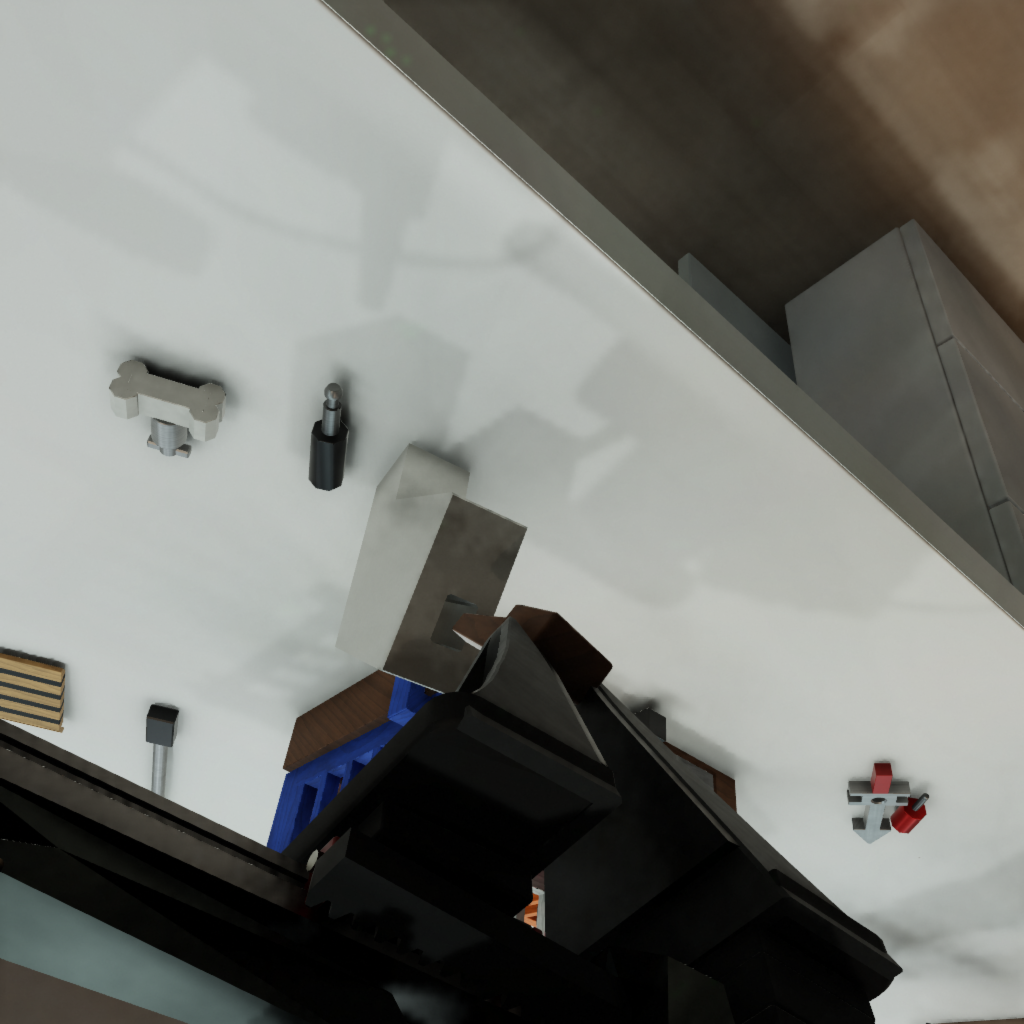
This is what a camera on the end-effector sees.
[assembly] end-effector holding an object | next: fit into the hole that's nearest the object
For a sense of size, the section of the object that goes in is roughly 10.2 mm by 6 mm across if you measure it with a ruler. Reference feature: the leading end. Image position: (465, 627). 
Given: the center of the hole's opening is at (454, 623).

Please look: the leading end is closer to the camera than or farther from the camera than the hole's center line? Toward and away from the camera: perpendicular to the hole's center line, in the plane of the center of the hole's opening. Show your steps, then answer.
Leading end at (465, 627), hole at (454, 623)
Gap along the axis ≈ 18.4 mm
Pushed straight in, it lands at (442, 621)
Its miss has a component of 11.9 px closer to the camera
Scale that way ≈ 3.38 px/mm
Offset = 11.9 / 3.38 = 3.5 mm
So: Closer
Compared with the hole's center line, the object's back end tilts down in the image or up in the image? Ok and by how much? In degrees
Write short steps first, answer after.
Leading end at (465, 627)
50 mm back along its center line: (548, 653)
If it were straight, that would be at (547, 649)
The difference has a component of 4.2 px down in the image
At about 4.82 px/mm, that's 4.2 / 4.82 = 0.9 mm
Its back end leans asin(0.9 / 50) = 1° that way, so its leading end points up in the image
So: 1 degree down
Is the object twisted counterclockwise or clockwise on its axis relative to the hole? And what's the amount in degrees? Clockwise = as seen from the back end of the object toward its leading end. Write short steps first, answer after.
Across its leading end, its midline runs from (458, 636) to (472, 618)
Matched to the hole, that would run from (461, 637) to (469, 617)
So it's rolled about 18° clockwise
So: 18 degrees clockwise
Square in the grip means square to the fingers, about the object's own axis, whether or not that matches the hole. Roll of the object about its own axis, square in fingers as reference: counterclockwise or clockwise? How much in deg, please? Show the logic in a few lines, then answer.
Across its leading end, its midline runs from (458, 636) to (472, 618)
Square in the fingers, that would run from (460, 637) to (471, 617)
So it's rolled about 9° clockwise
So: 9 degrees clockwise
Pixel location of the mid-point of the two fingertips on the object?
(542, 650)
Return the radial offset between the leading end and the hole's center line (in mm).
3.5
